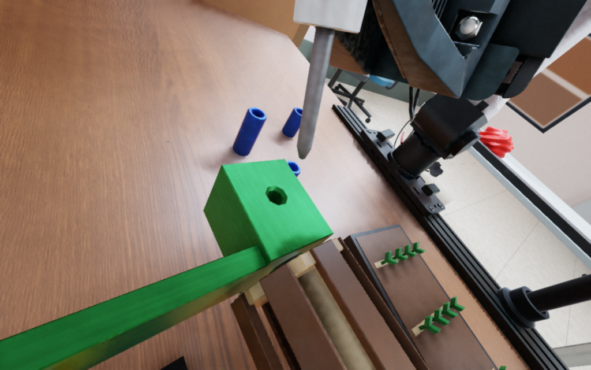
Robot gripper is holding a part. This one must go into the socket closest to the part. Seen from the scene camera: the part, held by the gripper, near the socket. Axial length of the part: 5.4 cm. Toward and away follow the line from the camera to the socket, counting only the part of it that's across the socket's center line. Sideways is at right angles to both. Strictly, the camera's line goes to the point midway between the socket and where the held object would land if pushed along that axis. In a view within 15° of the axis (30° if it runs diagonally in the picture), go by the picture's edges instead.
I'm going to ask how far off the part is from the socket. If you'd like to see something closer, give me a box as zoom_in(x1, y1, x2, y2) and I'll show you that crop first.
zoom_in(200, 70, 440, 310)
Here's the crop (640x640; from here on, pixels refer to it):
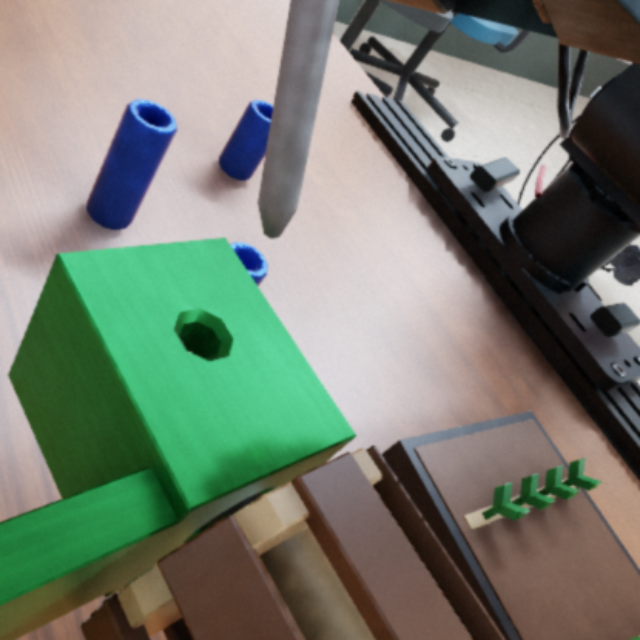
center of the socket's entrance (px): [204, 334]
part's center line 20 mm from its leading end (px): [306, 42]
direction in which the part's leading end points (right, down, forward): [-0.15, 0.83, 0.54]
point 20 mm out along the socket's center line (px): [279, 227]
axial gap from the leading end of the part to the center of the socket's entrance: 19.5 mm
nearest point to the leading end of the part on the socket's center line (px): [277, 230]
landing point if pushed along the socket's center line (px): [198, 340]
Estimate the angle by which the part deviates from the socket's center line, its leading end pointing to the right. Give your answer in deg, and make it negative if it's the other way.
+22.2
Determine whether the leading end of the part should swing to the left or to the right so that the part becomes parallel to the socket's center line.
left
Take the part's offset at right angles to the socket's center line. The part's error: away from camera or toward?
Toward the camera.
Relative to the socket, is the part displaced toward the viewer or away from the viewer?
Toward the viewer
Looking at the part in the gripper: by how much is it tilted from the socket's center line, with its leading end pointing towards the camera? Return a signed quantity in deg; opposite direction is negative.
+4.9
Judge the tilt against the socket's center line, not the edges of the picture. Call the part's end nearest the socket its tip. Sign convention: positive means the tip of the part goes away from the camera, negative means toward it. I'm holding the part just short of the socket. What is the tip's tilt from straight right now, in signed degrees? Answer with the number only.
-4.9
